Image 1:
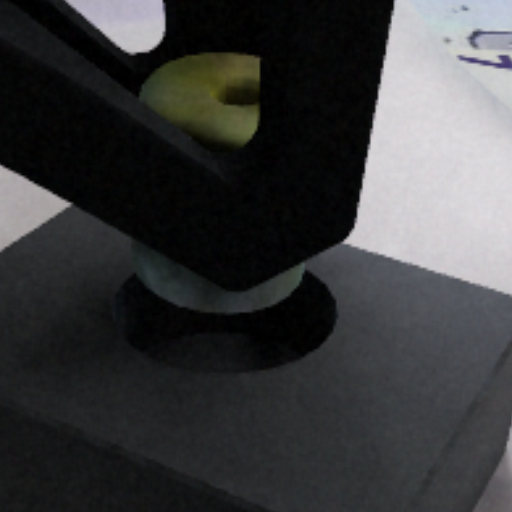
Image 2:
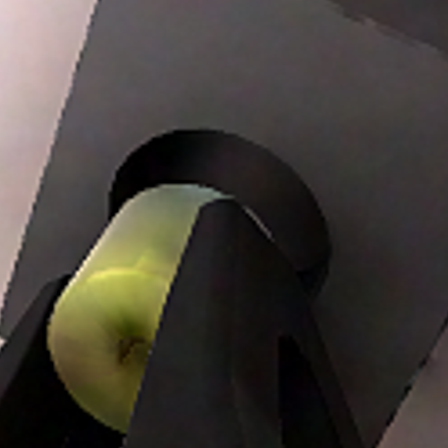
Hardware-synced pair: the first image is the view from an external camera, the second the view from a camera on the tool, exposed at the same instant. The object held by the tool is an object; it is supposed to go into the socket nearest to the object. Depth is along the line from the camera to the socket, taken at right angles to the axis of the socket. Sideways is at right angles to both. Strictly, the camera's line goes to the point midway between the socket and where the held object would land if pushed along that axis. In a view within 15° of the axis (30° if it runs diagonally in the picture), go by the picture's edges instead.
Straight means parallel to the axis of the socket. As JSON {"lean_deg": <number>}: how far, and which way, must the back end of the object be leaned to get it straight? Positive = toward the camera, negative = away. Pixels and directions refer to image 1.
{"lean_deg": -5}
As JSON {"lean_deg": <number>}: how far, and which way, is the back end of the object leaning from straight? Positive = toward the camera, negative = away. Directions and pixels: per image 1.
{"lean_deg": 5}
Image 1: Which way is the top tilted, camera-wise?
Toward the camera.
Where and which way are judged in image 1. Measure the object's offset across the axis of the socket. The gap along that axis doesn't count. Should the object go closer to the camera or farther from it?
Closer
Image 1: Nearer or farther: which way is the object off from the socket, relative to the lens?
Farther
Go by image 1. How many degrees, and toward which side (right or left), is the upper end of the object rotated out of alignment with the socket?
5° to the right
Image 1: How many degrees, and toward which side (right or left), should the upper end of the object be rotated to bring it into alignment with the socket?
5° to the left
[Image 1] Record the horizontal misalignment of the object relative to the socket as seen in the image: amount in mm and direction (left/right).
1.1 mm left
